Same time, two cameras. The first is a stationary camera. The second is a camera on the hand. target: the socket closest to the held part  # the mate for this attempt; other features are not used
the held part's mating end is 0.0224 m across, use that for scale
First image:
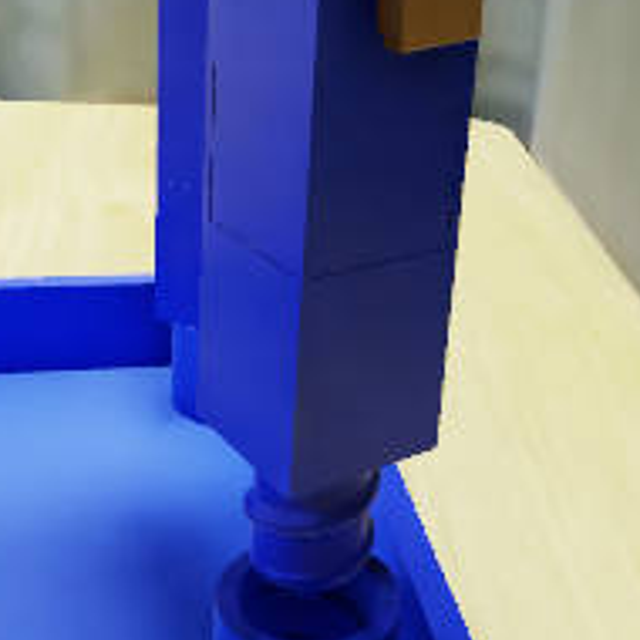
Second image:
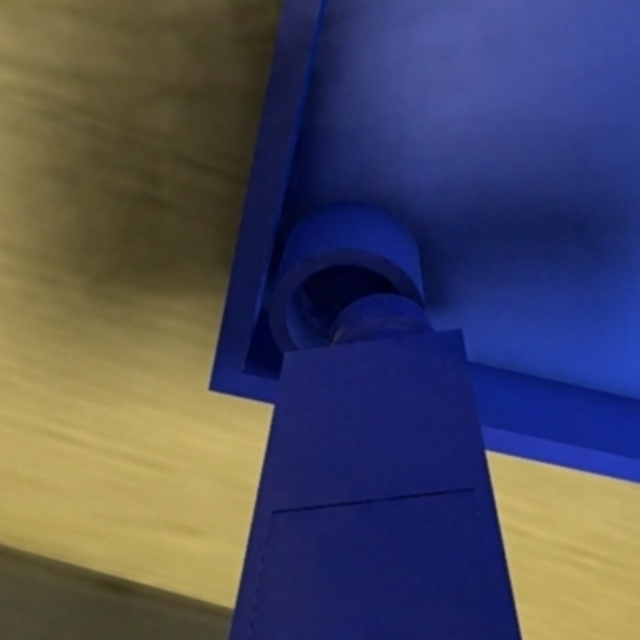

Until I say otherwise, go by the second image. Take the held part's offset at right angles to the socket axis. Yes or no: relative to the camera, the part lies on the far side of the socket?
Yes
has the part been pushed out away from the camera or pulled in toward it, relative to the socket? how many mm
pushed out away from the camera, 2.6 mm
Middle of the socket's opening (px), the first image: [309, 594]
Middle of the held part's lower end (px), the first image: [306, 556]
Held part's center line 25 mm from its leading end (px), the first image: [315, 431]
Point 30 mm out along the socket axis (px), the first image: [319, 439]
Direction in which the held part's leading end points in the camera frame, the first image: [-0.08, 0.95, 0.31]
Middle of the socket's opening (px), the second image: [346, 319]
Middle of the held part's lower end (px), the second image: [383, 335]
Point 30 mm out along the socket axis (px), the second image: [340, 409]
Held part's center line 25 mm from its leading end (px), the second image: [385, 411]
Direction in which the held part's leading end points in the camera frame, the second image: [0.02, -0.44, 0.90]
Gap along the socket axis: 1.5 mm
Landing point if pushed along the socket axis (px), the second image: [383, 331]
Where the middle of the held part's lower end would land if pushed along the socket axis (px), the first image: [306, 564]
